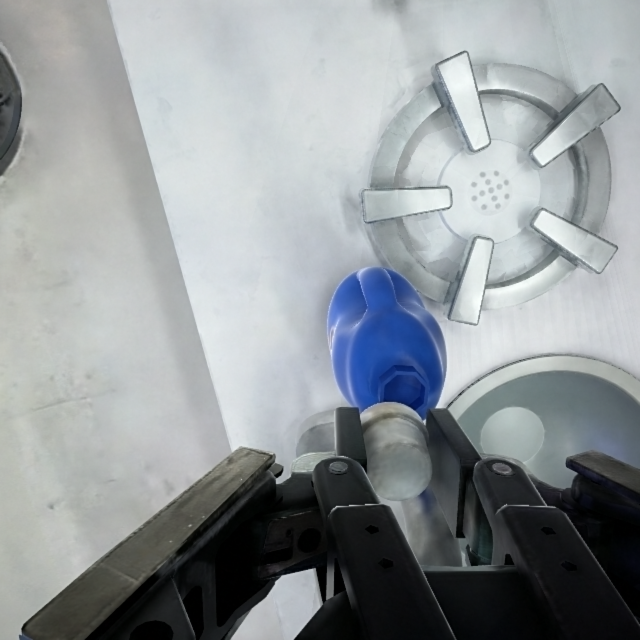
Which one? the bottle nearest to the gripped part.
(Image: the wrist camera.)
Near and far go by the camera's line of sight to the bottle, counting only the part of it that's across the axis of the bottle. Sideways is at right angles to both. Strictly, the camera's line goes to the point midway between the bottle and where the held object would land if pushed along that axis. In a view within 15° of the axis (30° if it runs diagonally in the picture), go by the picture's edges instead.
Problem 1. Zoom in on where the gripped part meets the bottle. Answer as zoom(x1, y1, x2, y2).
zoom(310, 300, 480, 470)
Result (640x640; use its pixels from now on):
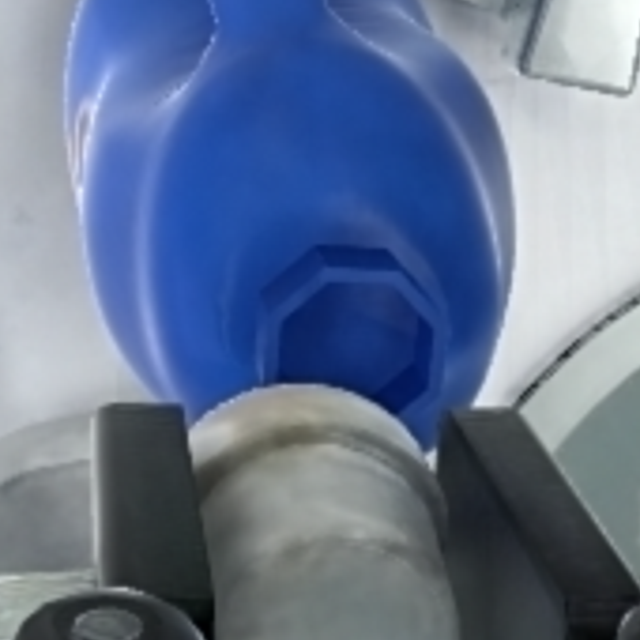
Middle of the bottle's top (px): (355, 356)
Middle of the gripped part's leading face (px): (293, 514)
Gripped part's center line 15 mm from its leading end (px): (319, 595)
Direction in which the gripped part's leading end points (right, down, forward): [-0.01, -0.22, 0.98]
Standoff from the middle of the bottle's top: 31.4 mm
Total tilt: 0°
